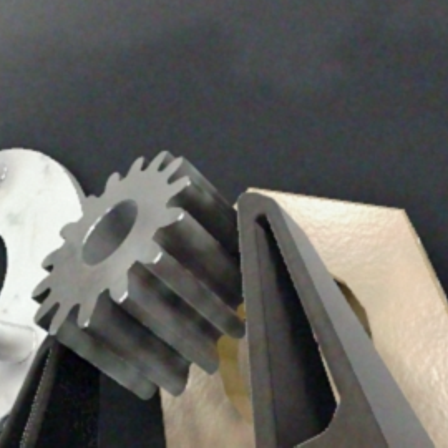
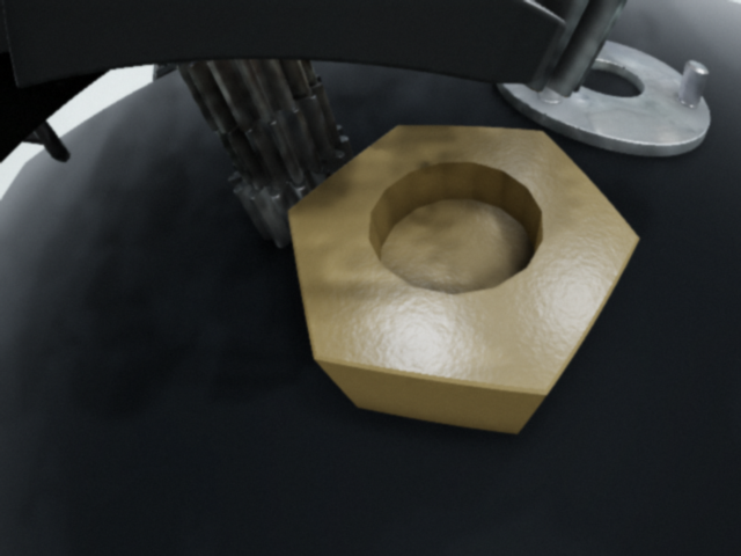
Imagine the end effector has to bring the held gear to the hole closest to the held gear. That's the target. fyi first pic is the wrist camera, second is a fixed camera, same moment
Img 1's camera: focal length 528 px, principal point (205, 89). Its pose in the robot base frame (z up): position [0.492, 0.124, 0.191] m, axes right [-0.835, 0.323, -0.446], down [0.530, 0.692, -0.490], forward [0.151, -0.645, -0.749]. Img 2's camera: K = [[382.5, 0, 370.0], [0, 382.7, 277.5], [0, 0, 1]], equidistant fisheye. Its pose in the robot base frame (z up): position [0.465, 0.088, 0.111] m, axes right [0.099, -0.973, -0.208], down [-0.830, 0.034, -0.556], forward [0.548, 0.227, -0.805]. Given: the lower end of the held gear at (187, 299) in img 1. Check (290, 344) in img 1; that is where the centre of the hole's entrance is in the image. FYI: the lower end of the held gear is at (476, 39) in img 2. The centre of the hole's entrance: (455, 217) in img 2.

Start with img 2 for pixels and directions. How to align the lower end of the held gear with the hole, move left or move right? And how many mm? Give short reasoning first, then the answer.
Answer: Leading end at (476, 39), hole at (455, 217)
Gap along the axis ≈ 43.3 mm
Pushed straight in, it lands at (481, 199)
Its miss has a component of 26.7 px right
Scale that way ≈ 3.9 px/mm
Offset = 26.7 / 3.9 = 6.8 mm
Final answer: Left, 6.8 mm
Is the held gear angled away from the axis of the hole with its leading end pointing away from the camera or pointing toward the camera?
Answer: Toward
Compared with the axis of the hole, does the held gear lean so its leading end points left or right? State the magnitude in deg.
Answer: Left, 25°
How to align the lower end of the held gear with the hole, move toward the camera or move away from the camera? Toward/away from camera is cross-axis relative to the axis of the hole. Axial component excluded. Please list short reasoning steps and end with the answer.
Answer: Img 2: leading end at (476, 39), hole at (455, 217)
Img 1: leading end at (187, 299), hole at (290, 344)
Let g be the gap along the axis, d the offset away from img 2's camera, and s the offset to the right in img 2
s ≈ 6.9 mm
In img 2 it looks 33.9 mm out along the axis: 0.68 g + 0.73 d - 0.04 s = 33.9
In img 1 it looks -1.0 mm across the axis (down is positive): 0.65 d - 0.76 s = -1.0
Solving: g = 43.2 mm, d = 6.5 mm
Final answer: Toward
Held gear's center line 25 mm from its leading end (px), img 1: (109, 232)
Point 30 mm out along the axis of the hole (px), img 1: (247, 327)
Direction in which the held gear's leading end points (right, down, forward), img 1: [0.61, 0.69, 0.39]
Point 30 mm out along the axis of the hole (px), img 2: (447, 115)
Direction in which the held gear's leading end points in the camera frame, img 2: [-0.23, 0.59, 0.77]
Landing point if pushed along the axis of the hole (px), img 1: (260, 328)
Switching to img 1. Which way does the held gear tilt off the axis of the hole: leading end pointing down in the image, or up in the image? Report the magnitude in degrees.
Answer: Down, 14°
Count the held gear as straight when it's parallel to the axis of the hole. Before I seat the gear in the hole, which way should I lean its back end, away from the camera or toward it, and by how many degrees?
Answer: Toward the camera, by 22 degrees.
